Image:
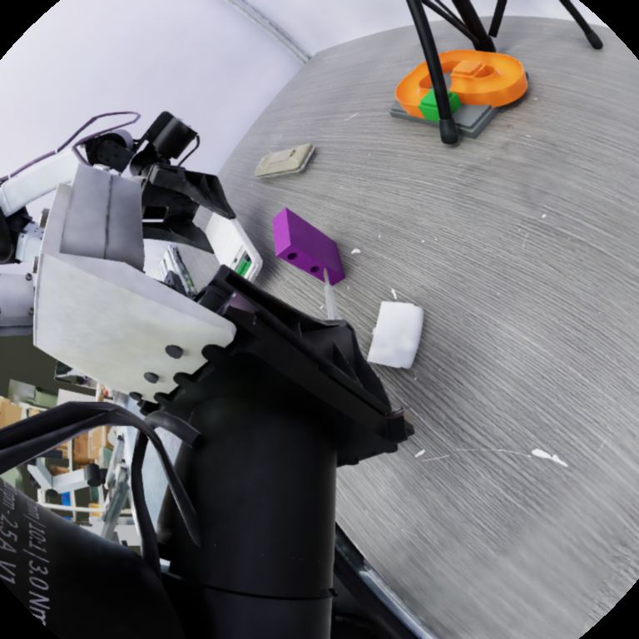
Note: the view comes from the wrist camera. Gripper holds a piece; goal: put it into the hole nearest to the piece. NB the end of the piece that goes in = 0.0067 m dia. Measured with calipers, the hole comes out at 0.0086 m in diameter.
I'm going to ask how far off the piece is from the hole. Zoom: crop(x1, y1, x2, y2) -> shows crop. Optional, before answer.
crop(280, 230, 380, 330)
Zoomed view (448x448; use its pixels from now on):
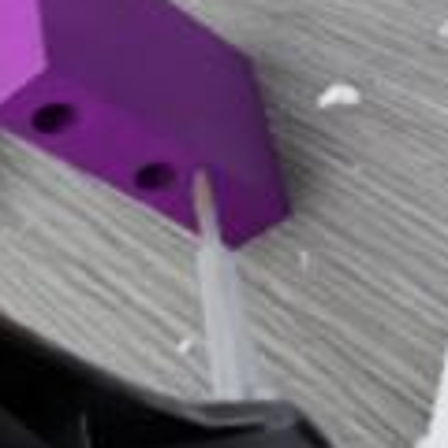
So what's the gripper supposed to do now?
Swing the piece's back end 12 degrees further from the camera, pivoting on its leading end. Shift the piece 8.0 mm to the left. Then guide it straight in.
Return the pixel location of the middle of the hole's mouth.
[156, 176]
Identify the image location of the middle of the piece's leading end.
[198, 173]
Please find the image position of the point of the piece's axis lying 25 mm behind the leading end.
[215, 261]
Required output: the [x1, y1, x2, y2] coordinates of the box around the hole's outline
[134, 162, 178, 190]
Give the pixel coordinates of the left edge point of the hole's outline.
[134, 181]
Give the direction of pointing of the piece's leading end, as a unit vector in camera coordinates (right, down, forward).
[-0.11, -0.76, 0.64]
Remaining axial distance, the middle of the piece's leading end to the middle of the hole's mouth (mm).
0.9 mm
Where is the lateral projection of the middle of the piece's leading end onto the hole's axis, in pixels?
[157, 180]
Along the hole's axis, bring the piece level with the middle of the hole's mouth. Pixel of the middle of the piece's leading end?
[197, 169]
